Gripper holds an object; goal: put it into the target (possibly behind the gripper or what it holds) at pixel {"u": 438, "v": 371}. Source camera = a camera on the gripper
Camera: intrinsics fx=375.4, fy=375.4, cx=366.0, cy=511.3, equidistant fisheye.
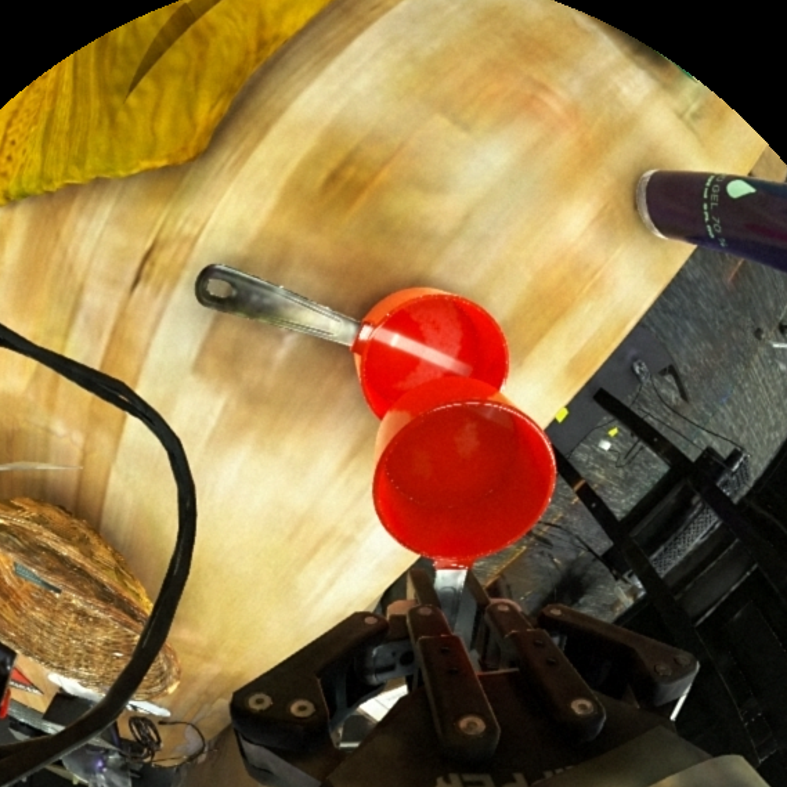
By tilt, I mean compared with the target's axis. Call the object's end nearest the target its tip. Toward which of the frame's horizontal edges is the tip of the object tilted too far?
Toward the bottom edge
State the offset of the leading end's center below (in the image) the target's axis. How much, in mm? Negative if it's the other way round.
18.6
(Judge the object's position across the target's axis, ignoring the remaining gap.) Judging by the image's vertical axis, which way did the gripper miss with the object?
Down
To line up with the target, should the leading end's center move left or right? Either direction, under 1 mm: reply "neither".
Right
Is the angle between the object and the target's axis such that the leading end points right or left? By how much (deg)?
Right, 7.6°
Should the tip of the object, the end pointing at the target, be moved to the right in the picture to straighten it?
No
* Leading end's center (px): (450,447)
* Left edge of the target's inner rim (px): (363,372)
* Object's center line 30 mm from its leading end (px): (467,487)
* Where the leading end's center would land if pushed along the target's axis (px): (425,407)
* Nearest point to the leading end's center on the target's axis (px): (468,405)
